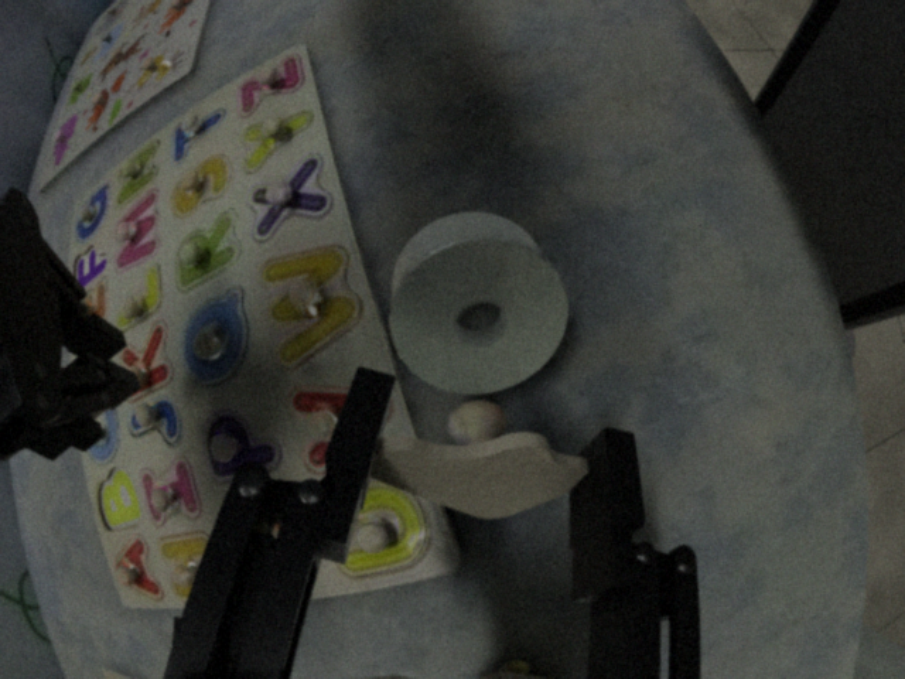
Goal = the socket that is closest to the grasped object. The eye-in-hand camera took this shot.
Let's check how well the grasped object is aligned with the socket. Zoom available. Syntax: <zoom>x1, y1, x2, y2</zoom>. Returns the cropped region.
<zoom>330, 230, 590, 490</zoom>
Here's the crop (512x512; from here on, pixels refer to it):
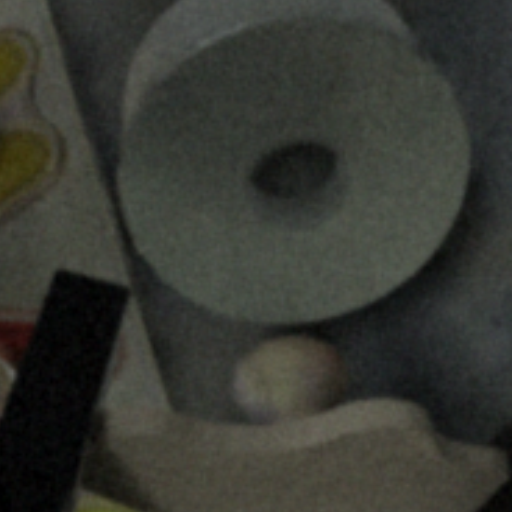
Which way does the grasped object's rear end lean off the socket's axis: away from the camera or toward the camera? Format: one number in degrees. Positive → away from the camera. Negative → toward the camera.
+12.7
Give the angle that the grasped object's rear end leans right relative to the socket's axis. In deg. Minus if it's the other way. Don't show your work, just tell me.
-2.7
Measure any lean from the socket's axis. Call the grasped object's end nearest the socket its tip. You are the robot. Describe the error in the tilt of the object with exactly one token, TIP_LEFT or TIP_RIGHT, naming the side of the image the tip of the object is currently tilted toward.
TIP_RIGHT
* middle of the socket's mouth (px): x=298, y=186
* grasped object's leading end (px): x=286, y=355
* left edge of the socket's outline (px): x=246, y=198
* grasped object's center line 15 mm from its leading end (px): x=303, y=478
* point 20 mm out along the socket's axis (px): x=321, y=270
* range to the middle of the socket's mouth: 12.1 cm
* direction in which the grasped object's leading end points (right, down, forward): [-0.08, -0.71, 0.70]
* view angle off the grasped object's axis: 55.5°
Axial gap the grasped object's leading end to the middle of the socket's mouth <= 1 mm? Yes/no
no
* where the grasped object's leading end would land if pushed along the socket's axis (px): x=256, y=192
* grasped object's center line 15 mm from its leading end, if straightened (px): x=305, y=458
